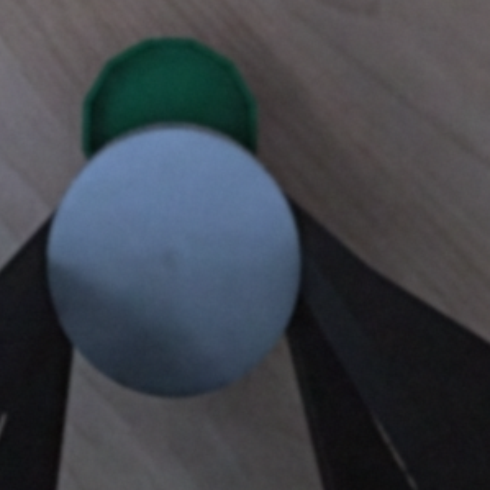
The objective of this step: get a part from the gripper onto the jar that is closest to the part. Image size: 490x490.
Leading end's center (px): (173, 242)
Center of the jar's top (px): (169, 126)
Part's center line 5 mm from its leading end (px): (173, 250)
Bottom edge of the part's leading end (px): (173, 370)
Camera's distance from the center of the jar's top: 10.6 cm

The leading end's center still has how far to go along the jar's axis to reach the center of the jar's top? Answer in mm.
Hard to tell from nearly end-on: probably 5 to 16 mm. A look from the side would settle it.
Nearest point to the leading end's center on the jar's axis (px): (170, 129)
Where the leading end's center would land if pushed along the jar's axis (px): (172, 230)

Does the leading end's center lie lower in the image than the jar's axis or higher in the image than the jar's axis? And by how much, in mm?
Lower, 19.4 mm

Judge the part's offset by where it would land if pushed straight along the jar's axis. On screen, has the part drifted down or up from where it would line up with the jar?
Down

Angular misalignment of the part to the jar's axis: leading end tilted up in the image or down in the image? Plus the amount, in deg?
0°
